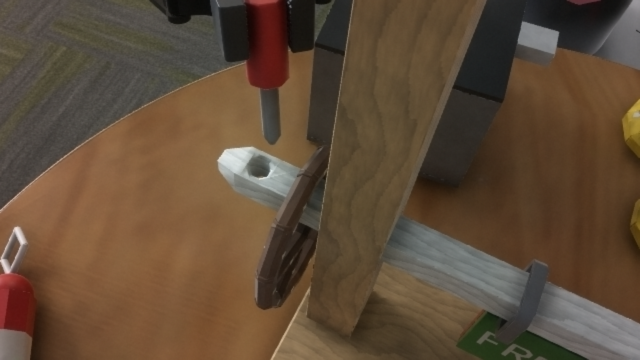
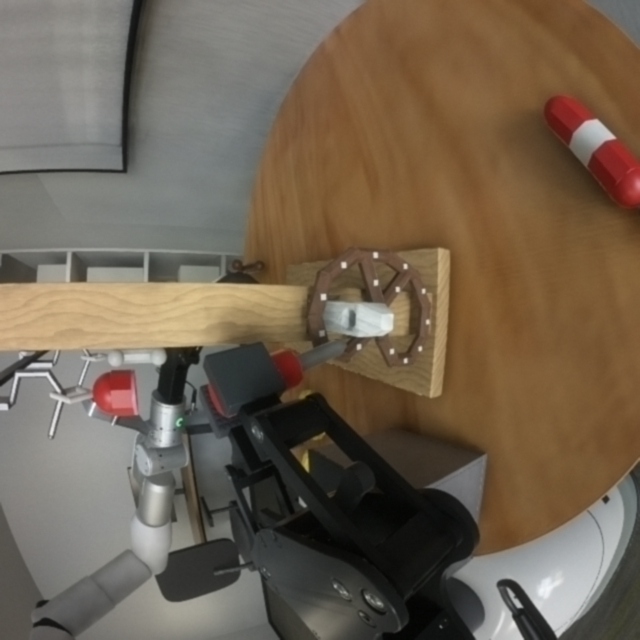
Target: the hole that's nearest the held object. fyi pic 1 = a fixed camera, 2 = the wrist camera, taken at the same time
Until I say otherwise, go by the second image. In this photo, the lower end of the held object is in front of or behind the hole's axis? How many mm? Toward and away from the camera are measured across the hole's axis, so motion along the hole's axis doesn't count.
0.7 mm behind

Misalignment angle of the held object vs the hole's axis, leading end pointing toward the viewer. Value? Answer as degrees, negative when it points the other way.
-9

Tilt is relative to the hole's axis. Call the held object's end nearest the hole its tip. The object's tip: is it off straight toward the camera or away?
Away, by 9°.
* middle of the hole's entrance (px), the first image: [260, 167]
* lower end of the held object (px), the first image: [272, 143]
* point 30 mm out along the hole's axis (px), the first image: [258, 115]
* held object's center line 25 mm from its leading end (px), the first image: [268, 83]
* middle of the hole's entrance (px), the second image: [348, 318]
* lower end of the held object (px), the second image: [344, 344]
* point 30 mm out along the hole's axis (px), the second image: [279, 319]
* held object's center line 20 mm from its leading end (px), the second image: [306, 360]
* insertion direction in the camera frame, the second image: [0.86, -0.01, 0.51]
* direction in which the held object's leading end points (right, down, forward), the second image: [0.74, -0.25, 0.63]
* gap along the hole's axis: 1.8 mm
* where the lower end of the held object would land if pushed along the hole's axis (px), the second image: [348, 344]
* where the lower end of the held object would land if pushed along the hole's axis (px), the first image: [272, 145]

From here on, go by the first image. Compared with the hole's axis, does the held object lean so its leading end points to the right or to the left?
right

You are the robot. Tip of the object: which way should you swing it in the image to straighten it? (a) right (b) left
b
